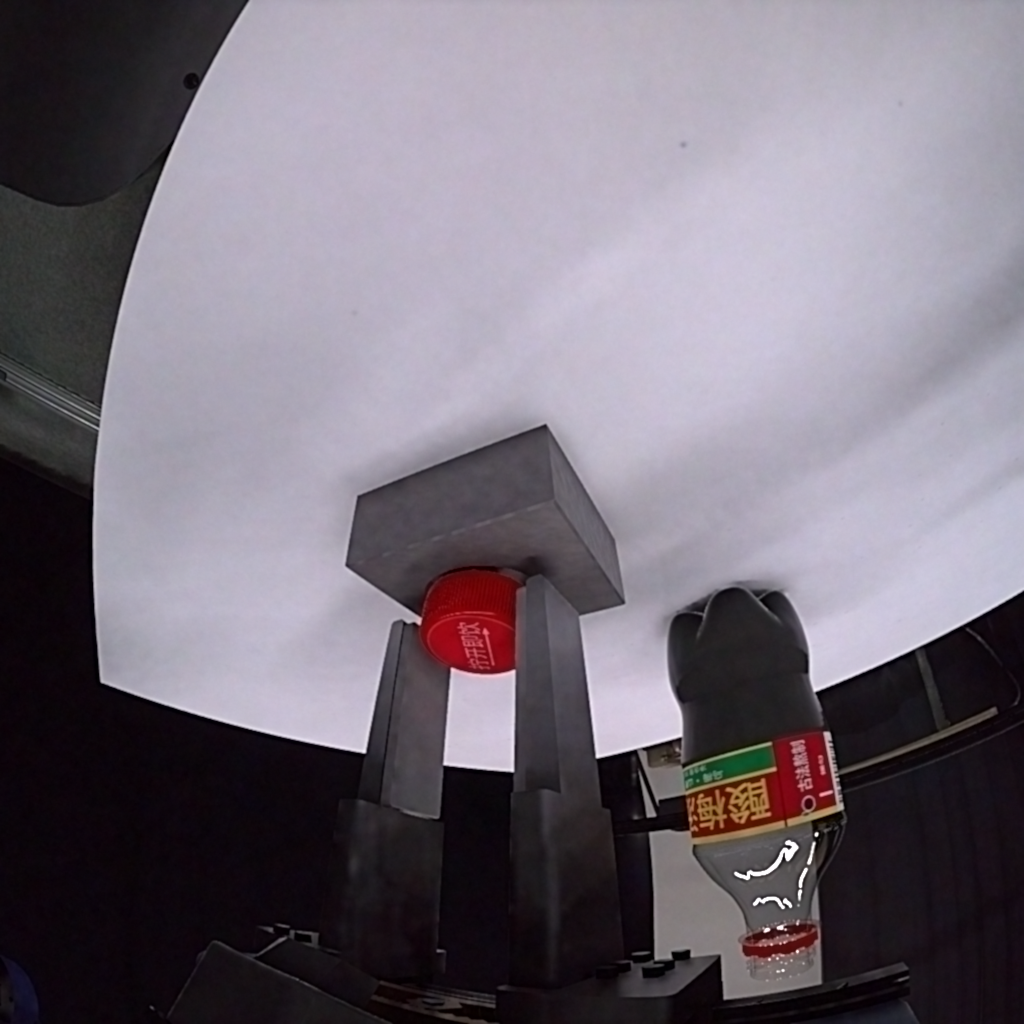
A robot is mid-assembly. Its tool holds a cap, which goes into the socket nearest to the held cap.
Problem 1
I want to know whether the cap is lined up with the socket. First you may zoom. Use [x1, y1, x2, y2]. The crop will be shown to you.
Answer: [360, 480, 580, 700]
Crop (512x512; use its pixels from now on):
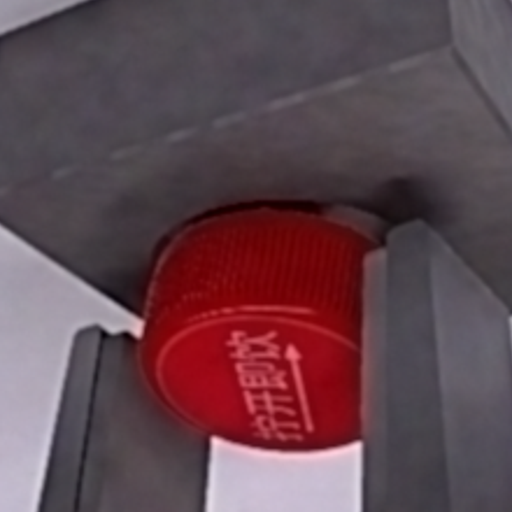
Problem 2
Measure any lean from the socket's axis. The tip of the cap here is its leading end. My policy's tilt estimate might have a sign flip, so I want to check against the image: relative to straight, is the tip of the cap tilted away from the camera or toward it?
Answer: The tip is tilted away from the camera.
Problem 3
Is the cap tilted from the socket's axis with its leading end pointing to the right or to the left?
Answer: right
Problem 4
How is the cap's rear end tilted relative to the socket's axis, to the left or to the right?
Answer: left
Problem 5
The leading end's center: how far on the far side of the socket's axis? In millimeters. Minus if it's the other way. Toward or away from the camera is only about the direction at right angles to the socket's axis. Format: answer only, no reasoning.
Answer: -3.3
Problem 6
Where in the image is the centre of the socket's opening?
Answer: (284, 268)
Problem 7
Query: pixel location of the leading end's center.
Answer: (286, 297)
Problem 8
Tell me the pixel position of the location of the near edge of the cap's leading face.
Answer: (289, 207)
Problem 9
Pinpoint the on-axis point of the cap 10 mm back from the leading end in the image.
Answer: (275, 369)
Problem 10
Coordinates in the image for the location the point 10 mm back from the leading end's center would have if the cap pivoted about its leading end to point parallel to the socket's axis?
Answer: (286, 379)
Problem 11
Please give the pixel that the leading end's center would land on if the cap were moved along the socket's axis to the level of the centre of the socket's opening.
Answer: (285, 255)
